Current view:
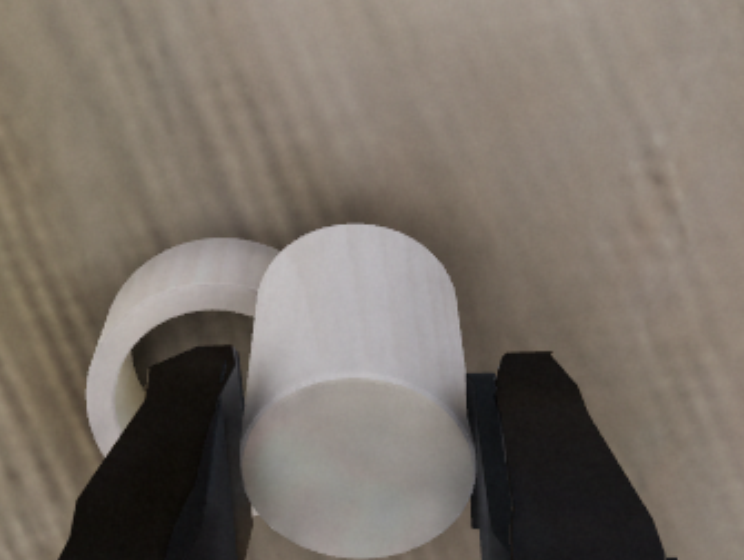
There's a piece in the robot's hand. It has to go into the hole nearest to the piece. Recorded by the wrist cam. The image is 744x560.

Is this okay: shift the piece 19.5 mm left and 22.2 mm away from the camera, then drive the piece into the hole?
Not yet. Tilt the piece's rear end 8 degrees toward the camera, pivoting on its leading end. Then make that move, and push it straight in.
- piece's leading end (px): (356, 307)
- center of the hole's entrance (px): (216, 405)
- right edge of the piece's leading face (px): (456, 317)
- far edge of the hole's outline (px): (210, 497)
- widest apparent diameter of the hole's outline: 208 px
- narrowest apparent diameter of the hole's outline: 184 px
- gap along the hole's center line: 5.9 mm
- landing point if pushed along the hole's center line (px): (356, 286)
